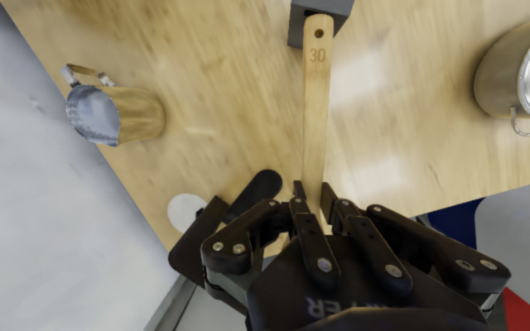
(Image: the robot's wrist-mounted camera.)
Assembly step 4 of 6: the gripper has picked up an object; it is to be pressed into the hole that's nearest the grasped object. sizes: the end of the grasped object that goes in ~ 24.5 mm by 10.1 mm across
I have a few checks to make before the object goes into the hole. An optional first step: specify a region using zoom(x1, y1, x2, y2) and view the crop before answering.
zoom(230, 0, 380, 150)
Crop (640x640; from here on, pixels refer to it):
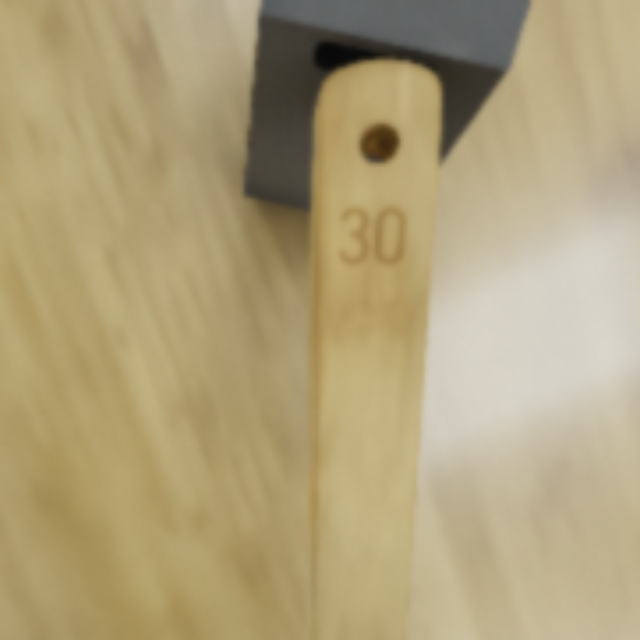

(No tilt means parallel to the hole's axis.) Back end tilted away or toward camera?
toward

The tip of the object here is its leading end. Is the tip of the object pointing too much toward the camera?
No

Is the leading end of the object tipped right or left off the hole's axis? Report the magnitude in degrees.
Left, 12.8°

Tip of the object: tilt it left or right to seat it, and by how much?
Right by 12.8°

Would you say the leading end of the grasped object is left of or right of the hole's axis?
Right
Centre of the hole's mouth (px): (373, 66)
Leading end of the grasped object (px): (377, 71)
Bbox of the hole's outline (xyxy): [311, 38, 439, 92]
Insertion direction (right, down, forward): [0.22, -0.93, -0.30]
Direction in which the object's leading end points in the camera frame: [0.03, -1.00, -0.08]
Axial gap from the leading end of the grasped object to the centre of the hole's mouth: 2.3 mm
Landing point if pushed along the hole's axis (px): (381, 58)
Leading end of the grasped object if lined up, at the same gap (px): (370, 79)
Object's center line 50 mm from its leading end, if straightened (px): (308, 334)
